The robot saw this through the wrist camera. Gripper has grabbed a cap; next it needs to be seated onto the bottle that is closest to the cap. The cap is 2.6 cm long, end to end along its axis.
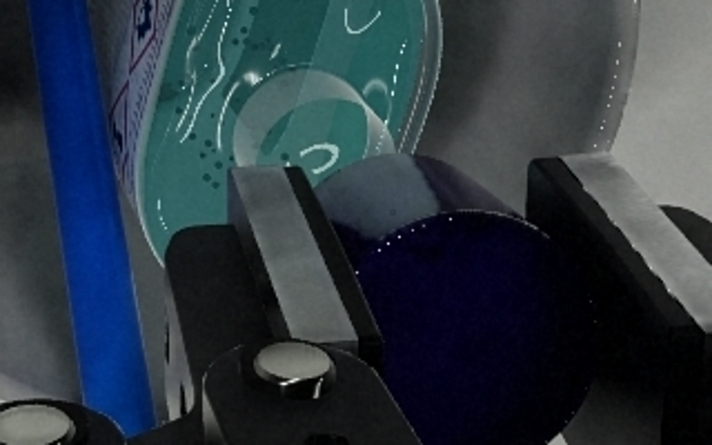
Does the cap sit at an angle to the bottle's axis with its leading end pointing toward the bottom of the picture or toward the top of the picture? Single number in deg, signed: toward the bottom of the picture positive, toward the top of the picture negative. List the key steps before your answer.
Leading end at (393, 265)
20 mm back along its center line: (443, 326)
If it were straight, that would be at (460, 353)
The difference has a component of 26.5 px toward the top of the picture
At about 10.71 px/mm, that's 26.5 / 10.71 = 2.5 mm
Its rear end leans asin(2.5 / 20) = 7° that way, so its leading end points toward the bottom of the picture
=> 7
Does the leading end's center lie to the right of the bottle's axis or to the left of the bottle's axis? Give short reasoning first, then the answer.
Leading end at (393, 265), bottle at (298, 138)
Gap along the axis ≈ 26.5 mm
Pushed straight on, it lands at (324, 176)
Its miss has a component of 28.4 px to the right
Scale that way ≈ 8.93 px/mm
Offset = 28.4 / 8.93 = 3.2 mm
=> Right
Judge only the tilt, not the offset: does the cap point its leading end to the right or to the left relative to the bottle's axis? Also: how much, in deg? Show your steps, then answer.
Leading end at (393, 265)
20 mm back along its center line: (443, 326)
If it were straight, that would be at (460, 353)
The difference has a component of 18.4 px to the left
At about 11.41 px/mm, that's 18.4 / 11.41 = 1.6 mm
Its rear end leans asin(1.6 / 20) = 5° that way, so its leading end points to the right
=> Right, 5°
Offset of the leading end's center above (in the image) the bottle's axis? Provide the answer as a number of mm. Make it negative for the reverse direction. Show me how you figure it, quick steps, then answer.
Leading end at (393, 265), bottle at (298, 138)
Gap along the axis ≈ 26.5 mm
Pushed straight on, it lands at (324, 176)
Its miss has a component of 38.8 px toward the bottom of the picture
Scale that way ≈ 8.62 px/mm
Offset = 38.8 / 8.62 = 4.5 mm
=> -4.5
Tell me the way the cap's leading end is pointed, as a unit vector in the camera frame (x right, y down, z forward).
[0.00, -0.21, 0.98]
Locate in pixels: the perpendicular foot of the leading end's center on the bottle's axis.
(364, 223)
